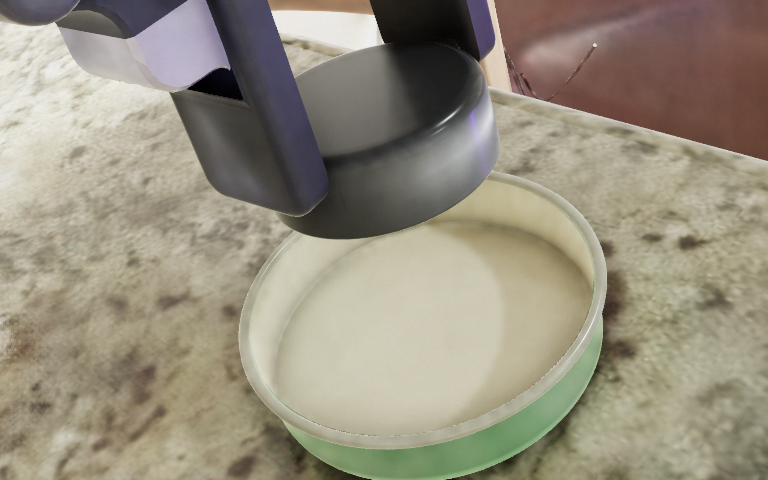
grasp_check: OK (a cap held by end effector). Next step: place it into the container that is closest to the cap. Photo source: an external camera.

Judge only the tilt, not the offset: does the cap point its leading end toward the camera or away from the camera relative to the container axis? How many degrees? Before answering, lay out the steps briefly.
If it were straight, the cap would be seen about 54° from end-on
It's seen about 60° from end-on
Its tail end leans 60 - 54 = 6° away from the camera, so its leading end points toward the camera
Answer: toward, 6°
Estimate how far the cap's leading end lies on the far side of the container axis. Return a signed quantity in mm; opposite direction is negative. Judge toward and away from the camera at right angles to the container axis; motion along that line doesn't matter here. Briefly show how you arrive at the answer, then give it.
Leading end at [384, 168], container at [414, 287]
Gap along the axis ≈ 34.3 mm
Pushed straight in, it lands at [428, 305]
Its miss has a component of 21.5 px toward the camera
Scale that way ≈ 3.56 px/mm
Offset = 21.5 / 3.56 = 6.0 mm
Answer: -6.0
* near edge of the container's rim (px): [458, 423]
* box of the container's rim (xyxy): [246, 173, 594, 434]
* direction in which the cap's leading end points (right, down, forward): [0.26, 0.78, 0.56]
